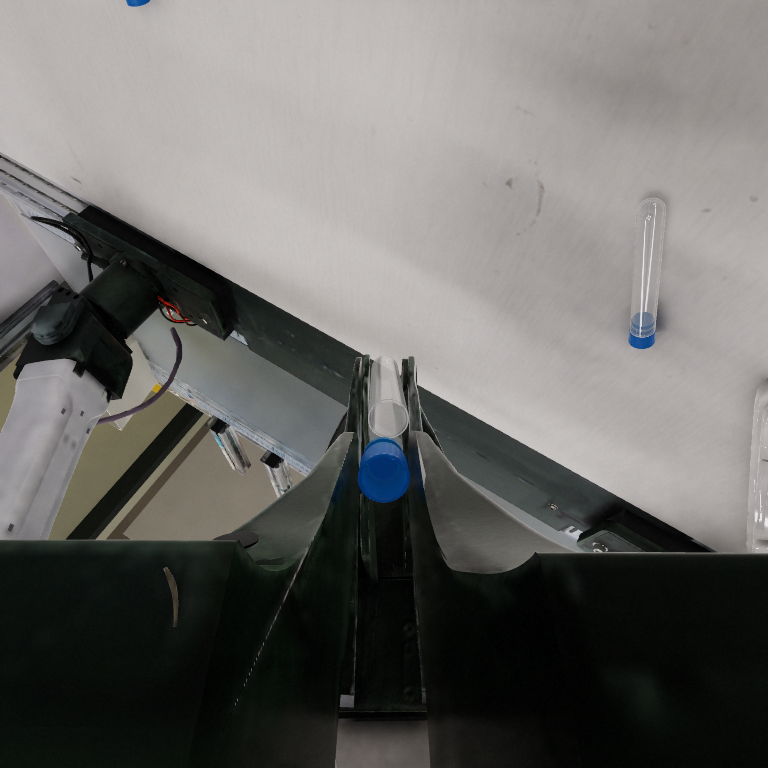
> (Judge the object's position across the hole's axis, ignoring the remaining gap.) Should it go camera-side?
Yes.
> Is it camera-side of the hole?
No.
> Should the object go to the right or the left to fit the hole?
It should go to the right.
